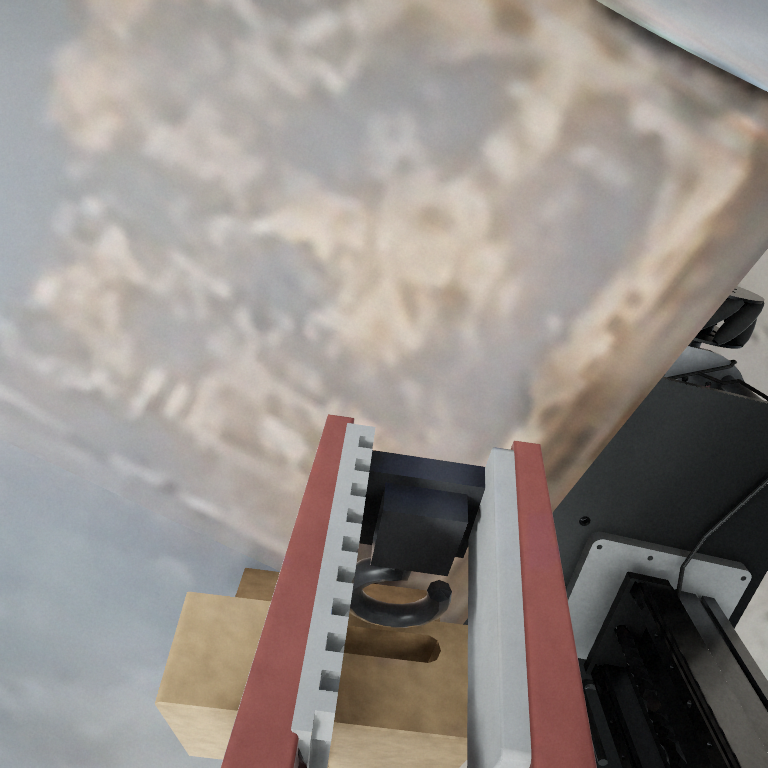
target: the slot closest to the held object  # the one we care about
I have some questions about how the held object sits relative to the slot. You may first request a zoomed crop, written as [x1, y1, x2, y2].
[260, 450, 520, 710]
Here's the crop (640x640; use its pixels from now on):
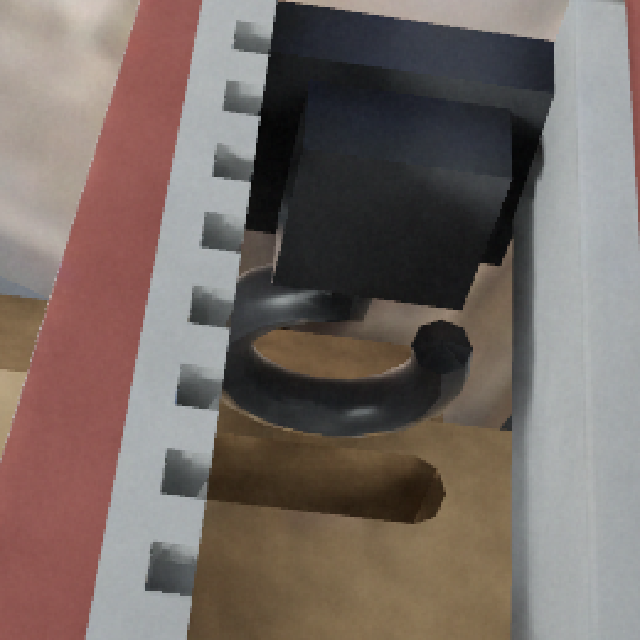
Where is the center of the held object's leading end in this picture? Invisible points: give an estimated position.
[310, 420]
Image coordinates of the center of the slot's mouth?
[308, 477]
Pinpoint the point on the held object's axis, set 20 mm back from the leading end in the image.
[352, 277]
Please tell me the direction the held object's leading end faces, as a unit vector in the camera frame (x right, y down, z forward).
[-0.14, 0.73, 0.67]
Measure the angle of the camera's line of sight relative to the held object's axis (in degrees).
29
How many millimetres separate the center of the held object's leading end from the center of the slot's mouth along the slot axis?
2.3 mm
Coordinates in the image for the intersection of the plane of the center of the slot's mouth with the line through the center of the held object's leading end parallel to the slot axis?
[308, 431]
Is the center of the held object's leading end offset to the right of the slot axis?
no
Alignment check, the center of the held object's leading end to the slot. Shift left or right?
right
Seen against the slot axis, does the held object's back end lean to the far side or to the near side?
far side
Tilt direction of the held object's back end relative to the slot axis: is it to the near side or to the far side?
far side
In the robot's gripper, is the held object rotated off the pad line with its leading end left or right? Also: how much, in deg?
2 degrees left
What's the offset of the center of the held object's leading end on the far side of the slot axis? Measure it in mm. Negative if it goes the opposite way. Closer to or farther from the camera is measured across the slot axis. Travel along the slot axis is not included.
3.3
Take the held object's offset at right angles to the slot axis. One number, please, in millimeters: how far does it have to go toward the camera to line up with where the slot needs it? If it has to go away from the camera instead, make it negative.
+3.3 mm
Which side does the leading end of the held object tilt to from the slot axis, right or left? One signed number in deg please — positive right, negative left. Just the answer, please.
-1
